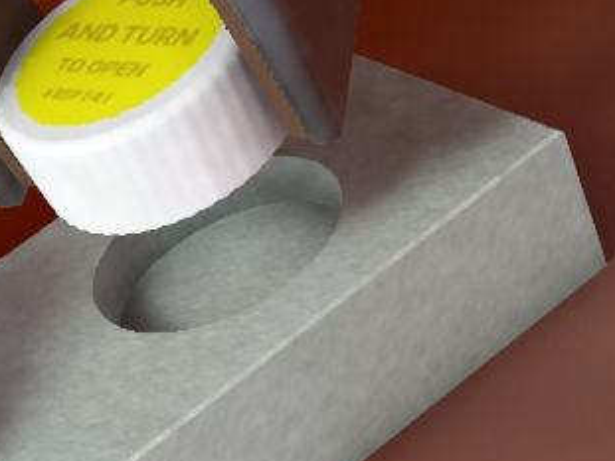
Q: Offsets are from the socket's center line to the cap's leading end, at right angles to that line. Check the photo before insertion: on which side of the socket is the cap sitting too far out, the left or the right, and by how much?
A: The right, 2 mm
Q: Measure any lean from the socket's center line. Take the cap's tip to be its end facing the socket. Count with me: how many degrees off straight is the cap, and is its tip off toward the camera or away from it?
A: 7 degrees, away from the camera.
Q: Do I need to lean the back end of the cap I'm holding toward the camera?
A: No.
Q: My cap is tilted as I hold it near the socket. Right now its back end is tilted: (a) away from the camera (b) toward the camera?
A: b
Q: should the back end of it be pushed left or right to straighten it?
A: right
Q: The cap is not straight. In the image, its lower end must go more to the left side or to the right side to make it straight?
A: left
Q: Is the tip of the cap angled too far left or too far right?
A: Too far right
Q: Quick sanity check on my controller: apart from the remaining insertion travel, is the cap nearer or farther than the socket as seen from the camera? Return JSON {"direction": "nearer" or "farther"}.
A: {"direction": "nearer"}
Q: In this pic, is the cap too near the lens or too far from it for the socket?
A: Too near
